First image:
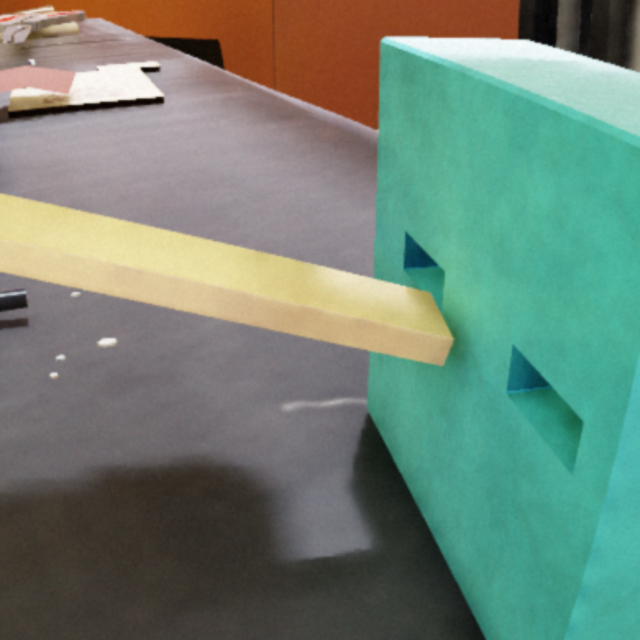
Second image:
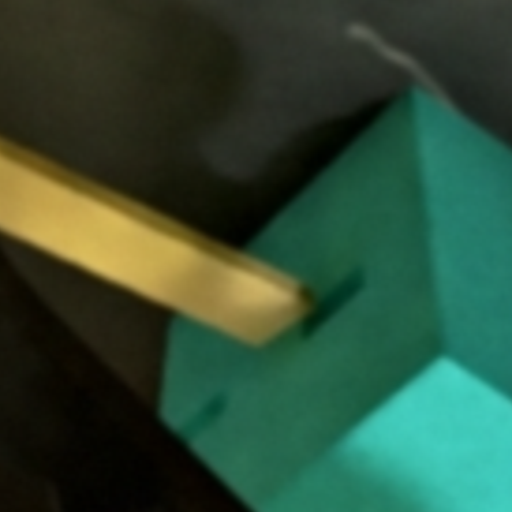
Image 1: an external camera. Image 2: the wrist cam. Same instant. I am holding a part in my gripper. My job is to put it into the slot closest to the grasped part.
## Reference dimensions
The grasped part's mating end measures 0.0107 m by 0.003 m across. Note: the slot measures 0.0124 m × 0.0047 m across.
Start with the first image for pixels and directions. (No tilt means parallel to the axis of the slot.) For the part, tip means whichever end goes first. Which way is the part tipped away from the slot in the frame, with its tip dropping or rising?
dropping
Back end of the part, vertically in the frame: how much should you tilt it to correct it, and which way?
17°, down
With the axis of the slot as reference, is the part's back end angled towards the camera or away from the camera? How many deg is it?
4 degrees towards
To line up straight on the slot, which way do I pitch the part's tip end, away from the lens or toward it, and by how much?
Toward the lens, 4°
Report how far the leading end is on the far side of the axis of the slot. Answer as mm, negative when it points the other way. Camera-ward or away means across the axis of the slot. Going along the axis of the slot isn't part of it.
-6.1
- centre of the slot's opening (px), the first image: (422, 270)
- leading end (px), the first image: (439, 328)
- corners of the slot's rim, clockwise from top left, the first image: (405, 230), (445, 271), (441, 314), (403, 269)
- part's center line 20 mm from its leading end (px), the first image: (245, 283)
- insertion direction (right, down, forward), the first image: [0.99, -0.08, 0.13]
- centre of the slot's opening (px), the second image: (332, 302)
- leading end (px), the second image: (286, 318)
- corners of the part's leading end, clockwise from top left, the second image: (257, 328), (312, 287), (317, 307), (261, 348)
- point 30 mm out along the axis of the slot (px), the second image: (130, 167)
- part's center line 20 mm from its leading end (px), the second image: (164, 259)
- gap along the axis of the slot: 0.9 mm
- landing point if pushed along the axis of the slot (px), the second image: (292, 322)
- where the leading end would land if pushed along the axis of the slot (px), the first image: (447, 327)
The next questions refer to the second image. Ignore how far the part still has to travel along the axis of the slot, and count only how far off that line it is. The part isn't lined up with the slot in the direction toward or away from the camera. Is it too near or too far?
Too far
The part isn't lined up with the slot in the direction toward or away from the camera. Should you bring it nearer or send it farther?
Nearer
